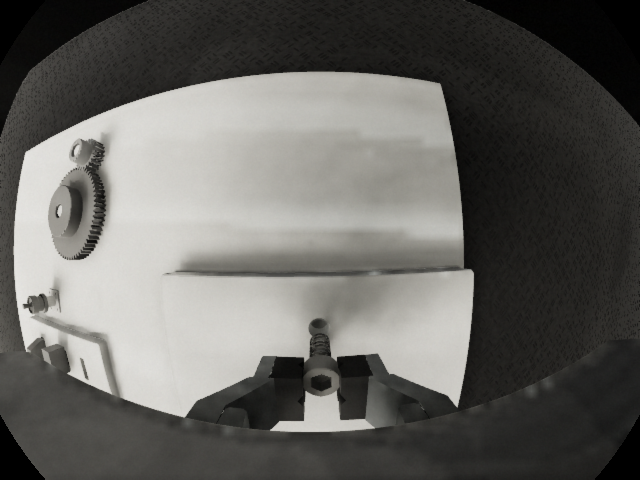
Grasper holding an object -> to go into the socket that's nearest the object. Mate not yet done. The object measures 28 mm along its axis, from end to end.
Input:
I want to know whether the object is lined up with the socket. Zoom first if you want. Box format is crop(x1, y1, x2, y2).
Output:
crop(250, 290, 350, 390)
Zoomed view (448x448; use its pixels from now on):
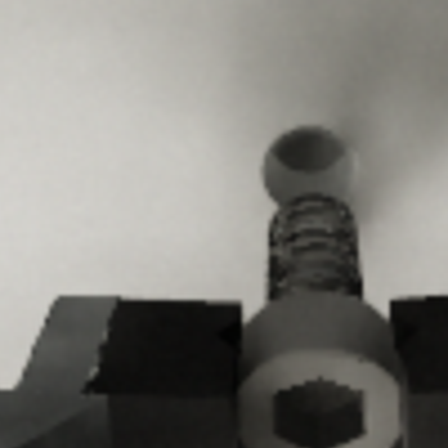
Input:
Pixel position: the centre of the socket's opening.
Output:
(310, 171)
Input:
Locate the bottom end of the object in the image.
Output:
(312, 228)
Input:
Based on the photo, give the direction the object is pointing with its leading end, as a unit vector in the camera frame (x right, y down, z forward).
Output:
[-0.02, -0.13, 0.99]
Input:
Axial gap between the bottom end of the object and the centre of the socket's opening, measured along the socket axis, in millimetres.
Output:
2 mm
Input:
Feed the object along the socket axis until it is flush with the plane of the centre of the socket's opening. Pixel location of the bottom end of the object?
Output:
(312, 220)
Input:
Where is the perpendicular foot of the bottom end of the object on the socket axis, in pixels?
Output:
(310, 178)
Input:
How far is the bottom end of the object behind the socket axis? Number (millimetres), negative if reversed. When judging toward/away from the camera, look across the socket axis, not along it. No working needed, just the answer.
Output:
5
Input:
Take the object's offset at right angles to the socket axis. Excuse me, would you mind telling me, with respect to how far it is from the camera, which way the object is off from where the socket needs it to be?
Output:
Too far from the camera
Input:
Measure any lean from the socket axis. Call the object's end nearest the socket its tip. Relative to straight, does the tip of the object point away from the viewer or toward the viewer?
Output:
toward
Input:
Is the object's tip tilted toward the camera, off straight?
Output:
Yes.
